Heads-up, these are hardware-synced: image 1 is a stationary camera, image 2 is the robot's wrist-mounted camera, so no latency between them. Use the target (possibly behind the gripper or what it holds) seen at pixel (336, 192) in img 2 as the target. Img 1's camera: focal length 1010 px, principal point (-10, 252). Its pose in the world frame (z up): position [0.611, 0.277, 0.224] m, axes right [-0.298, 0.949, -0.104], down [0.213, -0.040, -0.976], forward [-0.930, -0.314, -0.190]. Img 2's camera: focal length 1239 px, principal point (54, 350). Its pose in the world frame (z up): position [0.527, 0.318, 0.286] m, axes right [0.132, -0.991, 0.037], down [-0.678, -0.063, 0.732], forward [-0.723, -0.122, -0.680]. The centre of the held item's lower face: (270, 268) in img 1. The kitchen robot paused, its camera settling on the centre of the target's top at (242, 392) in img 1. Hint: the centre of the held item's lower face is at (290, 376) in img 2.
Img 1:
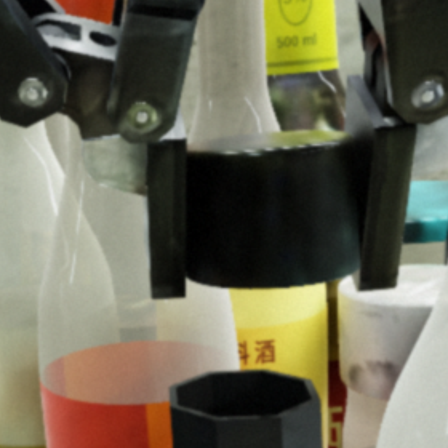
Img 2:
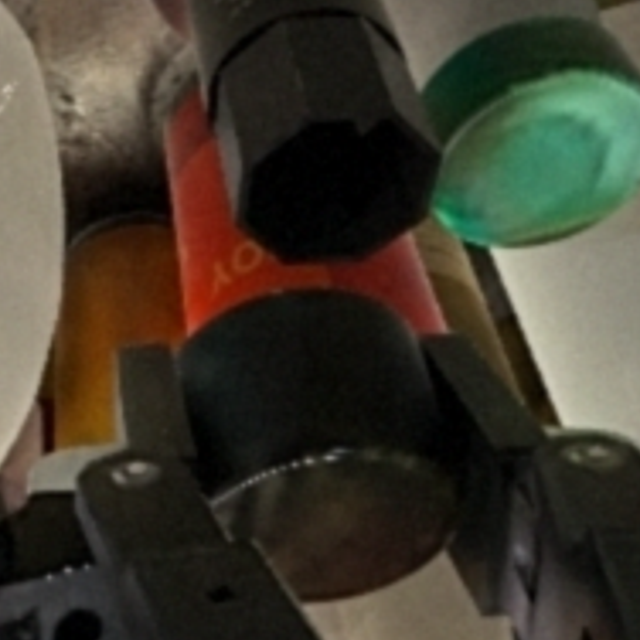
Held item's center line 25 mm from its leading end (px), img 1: (263, 142)
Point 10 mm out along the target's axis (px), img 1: (239, 341)
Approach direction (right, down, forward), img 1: [0.10, 0.98, 0.19]
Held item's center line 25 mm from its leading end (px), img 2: (325, 532)
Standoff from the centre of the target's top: 20 mm
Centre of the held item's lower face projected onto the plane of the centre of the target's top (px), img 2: (267, 273)
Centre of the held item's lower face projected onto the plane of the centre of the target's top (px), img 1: (275, 366)
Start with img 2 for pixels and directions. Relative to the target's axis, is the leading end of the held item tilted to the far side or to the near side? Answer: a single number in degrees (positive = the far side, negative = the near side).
0
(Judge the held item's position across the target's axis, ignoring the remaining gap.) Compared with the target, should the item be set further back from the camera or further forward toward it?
Further forward
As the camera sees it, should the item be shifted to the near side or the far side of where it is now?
the near side
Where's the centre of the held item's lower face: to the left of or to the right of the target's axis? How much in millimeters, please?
Left, 12 mm
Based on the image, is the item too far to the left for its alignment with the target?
Yes
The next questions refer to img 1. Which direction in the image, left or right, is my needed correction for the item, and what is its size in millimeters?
Left, 7 mm
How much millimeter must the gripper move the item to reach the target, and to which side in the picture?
7 mm to the left
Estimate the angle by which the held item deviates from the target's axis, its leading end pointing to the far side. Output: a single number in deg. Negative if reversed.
0
